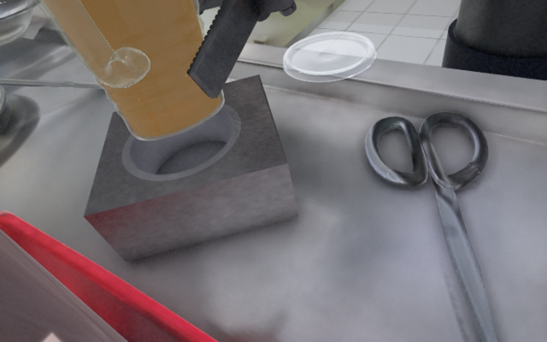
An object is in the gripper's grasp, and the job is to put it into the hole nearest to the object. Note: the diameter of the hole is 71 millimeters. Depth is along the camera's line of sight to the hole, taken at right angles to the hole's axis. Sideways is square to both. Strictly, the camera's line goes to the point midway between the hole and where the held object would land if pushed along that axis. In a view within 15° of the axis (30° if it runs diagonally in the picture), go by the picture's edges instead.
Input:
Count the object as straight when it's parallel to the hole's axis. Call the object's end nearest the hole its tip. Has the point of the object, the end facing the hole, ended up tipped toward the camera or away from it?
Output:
Toward the camera
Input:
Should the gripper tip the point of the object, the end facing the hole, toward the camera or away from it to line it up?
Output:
Away from it
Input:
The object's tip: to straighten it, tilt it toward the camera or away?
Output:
Away, by 13°.
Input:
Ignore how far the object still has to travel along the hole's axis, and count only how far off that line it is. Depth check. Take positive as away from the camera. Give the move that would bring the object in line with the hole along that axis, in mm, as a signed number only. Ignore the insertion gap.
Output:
-7.7
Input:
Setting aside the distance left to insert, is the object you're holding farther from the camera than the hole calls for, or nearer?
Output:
Farther
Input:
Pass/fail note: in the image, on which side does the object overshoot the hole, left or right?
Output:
Right
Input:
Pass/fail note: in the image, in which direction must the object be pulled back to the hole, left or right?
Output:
Left
